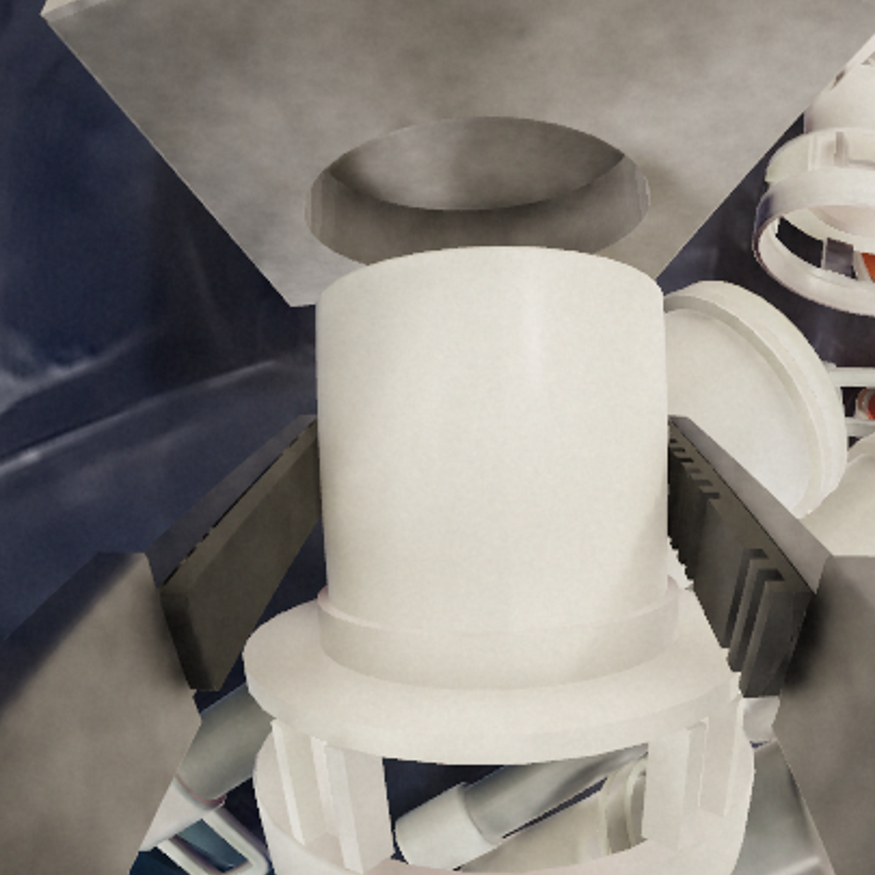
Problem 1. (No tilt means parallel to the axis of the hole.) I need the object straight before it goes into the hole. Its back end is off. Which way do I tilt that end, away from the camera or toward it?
Toward the camera.
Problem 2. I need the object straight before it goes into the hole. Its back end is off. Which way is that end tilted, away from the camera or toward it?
Away from the camera.
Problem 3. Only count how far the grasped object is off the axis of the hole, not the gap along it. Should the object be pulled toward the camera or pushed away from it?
pushed
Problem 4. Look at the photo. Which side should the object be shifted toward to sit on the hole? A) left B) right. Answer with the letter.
A
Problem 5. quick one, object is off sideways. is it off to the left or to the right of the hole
to the right
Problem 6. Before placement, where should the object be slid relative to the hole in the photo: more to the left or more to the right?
It should be slid more to the left.
